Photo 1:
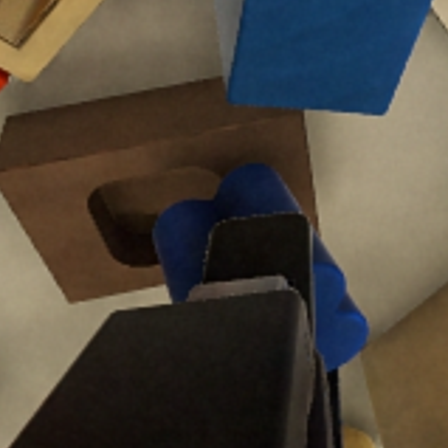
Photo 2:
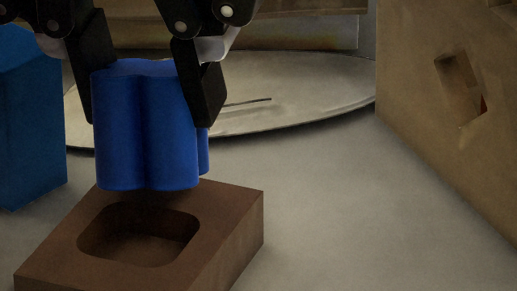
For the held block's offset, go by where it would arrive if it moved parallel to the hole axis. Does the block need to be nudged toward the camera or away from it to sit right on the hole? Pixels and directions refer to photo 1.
Away from it
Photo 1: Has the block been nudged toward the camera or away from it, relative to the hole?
Toward it
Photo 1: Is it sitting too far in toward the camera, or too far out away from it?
Too far in toward the camera
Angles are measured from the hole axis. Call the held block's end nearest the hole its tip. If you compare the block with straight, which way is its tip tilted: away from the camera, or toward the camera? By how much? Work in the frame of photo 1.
Away from the camera, 12 degrees
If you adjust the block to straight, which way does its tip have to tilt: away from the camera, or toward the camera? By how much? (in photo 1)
Toward the camera, 12 degrees
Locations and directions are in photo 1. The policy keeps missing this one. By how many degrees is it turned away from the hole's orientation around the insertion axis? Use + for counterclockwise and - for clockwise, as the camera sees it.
12°
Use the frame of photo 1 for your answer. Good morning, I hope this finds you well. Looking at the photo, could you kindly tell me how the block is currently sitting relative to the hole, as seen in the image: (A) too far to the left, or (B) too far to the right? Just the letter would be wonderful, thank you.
B
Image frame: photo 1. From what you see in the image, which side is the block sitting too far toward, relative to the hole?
The right
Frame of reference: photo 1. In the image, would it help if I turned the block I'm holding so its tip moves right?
Yes
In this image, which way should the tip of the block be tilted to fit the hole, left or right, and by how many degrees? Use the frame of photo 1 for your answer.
Right, 13 degrees
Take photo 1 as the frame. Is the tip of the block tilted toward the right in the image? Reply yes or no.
no
